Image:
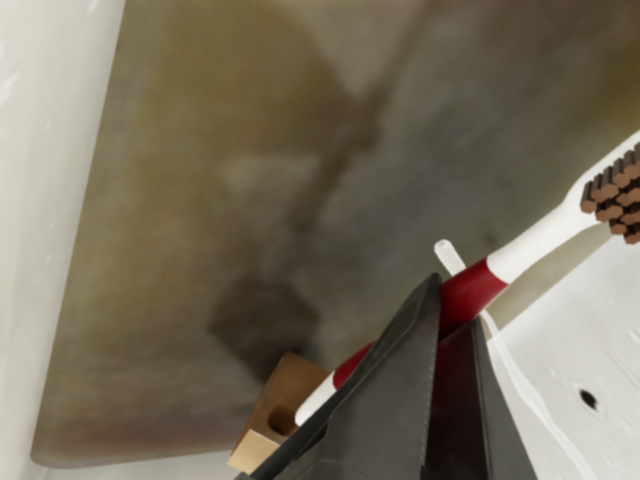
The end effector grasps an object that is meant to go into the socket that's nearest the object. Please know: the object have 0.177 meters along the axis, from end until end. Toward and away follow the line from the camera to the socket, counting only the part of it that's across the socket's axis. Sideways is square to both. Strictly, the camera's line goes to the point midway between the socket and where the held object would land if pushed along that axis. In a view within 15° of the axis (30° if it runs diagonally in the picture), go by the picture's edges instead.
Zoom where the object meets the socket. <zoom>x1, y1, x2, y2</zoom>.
<zoom>230, 380, 330, 480</zoom>
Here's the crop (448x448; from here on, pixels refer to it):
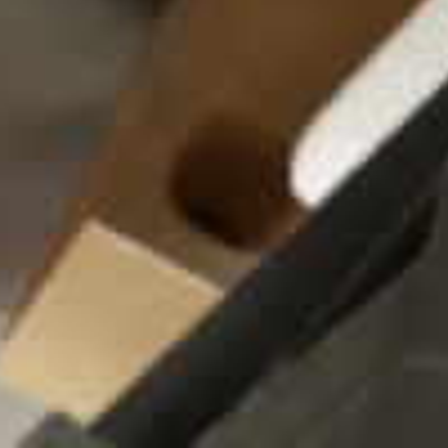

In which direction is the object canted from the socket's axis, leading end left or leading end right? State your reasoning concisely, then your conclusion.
Leading end at (307, 188)
10 mm back along its center line: (361, 148)
If it were straight, that would be at (346, 140)
The difference has a component of 16.9 px right
At about 11.25 px/mm, that's 16.9 / 11.25 = 1.5 mm
Its rear end leans asin(1.5 / 10) = 9° that way, so its leading end points left
So: Left

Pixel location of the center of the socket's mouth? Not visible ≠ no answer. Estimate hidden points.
(238, 182)

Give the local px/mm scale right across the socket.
10.7

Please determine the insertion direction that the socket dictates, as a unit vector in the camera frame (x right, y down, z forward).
[-0.38, 0.66, 0.65]

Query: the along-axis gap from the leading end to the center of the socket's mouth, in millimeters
5.8

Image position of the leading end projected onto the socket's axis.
(259, 155)

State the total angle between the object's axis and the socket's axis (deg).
9
